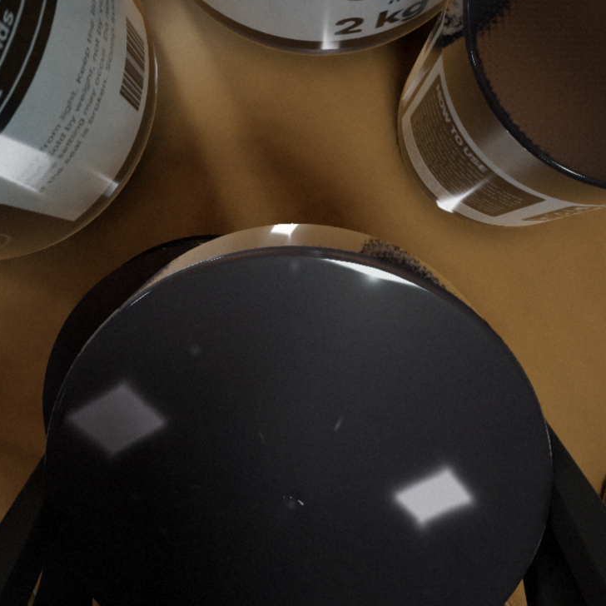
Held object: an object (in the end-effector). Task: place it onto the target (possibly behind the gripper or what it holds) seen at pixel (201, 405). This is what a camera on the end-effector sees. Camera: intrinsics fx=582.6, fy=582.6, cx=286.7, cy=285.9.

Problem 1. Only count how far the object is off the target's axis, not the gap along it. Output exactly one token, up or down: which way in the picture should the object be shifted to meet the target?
up
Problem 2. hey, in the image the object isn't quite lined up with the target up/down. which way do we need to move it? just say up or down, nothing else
up
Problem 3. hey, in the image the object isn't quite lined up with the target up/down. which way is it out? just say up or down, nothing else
down
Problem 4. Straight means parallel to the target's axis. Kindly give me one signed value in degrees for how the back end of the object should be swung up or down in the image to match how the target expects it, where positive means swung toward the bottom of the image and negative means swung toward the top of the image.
-14°
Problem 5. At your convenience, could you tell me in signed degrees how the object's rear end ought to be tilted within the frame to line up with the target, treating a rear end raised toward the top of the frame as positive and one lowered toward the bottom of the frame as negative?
+14°
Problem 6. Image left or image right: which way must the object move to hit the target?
Image left
